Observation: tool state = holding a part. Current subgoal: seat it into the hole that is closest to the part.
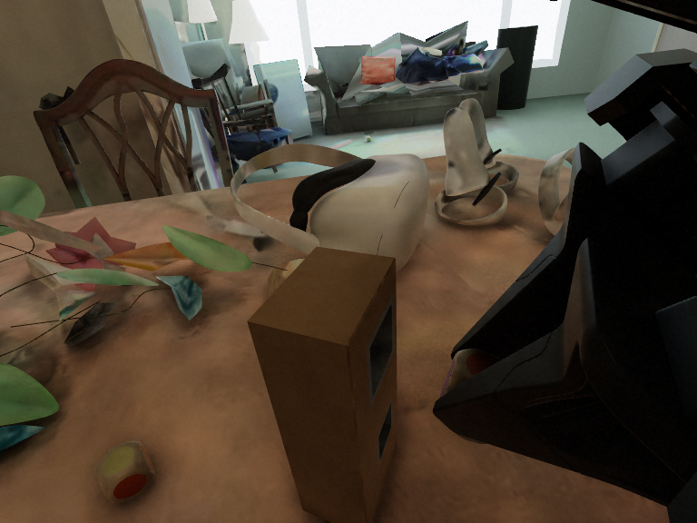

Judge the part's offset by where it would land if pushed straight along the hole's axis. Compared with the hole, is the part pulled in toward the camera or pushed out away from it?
Pulled in
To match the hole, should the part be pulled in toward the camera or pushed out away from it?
Pushed out
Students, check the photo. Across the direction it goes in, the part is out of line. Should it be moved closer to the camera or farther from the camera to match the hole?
Farther
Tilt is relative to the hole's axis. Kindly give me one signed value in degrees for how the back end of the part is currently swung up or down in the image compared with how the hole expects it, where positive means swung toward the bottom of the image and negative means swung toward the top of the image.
+10°
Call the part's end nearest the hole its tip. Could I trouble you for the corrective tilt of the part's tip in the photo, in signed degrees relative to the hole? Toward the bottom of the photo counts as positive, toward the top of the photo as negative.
+10°
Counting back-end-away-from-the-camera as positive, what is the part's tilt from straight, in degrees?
7 degrees
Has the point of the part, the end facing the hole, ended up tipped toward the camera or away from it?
Toward the camera
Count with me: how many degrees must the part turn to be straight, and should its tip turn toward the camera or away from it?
7 degrees, away from the camera.
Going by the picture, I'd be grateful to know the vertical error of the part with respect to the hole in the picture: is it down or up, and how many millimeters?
Down, 5.2 mm
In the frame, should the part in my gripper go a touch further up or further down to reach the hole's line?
up
